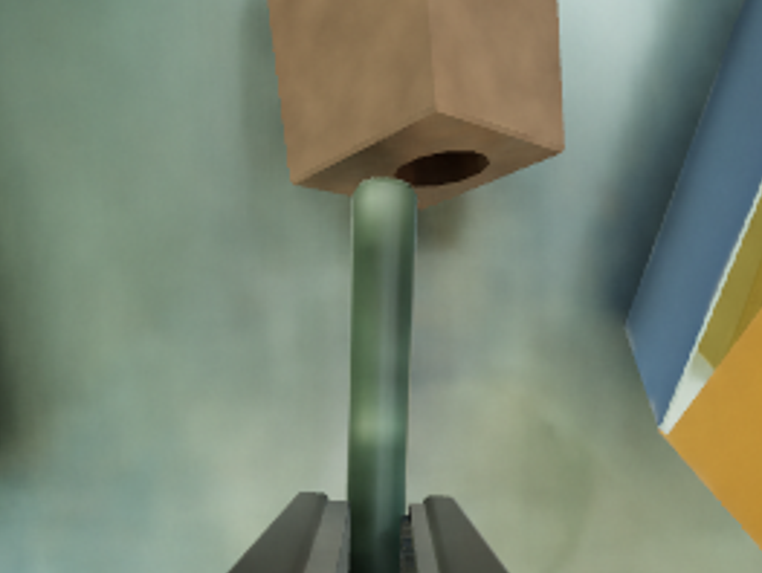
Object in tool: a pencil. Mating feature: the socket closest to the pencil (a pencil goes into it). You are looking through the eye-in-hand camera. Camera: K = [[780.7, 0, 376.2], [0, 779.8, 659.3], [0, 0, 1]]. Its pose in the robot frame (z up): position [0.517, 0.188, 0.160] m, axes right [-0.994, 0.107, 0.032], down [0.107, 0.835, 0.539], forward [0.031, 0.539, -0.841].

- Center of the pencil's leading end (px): [385, 187]
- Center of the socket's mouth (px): [441, 169]
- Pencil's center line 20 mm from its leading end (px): [380, 354]
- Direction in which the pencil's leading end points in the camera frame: [0.03, -0.97, -0.23]
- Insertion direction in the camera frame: [-0.11, -0.96, -0.25]
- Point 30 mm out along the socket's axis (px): [459, 400]
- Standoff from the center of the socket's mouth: 3.8 mm
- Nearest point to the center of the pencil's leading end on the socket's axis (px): [443, 200]
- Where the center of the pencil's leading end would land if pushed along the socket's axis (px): [381, 153]
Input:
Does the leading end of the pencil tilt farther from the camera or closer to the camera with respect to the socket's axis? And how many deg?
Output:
2° farther
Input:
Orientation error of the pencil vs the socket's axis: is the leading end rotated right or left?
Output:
Right
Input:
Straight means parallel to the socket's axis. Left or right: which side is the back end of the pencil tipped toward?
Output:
Left
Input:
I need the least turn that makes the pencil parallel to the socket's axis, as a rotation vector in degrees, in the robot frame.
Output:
[-1, -3, 8]
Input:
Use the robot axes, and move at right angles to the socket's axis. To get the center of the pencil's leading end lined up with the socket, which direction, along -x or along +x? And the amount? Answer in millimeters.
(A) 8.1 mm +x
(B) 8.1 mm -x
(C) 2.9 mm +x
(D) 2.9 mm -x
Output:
B
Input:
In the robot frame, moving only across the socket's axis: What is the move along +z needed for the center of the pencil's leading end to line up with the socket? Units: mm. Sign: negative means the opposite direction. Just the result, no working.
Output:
-8.3
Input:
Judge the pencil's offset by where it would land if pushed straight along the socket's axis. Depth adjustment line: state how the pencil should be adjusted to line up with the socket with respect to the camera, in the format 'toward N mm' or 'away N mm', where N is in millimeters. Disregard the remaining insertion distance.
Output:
away 9.3 mm
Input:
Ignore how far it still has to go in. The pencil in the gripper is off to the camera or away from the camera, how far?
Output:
To the camera, 9.3 mm.
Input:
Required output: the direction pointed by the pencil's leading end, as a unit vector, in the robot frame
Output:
[-0.14, -0.93, -0.33]
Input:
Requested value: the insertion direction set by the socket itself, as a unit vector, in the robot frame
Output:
[0.00, -0.95, -0.31]
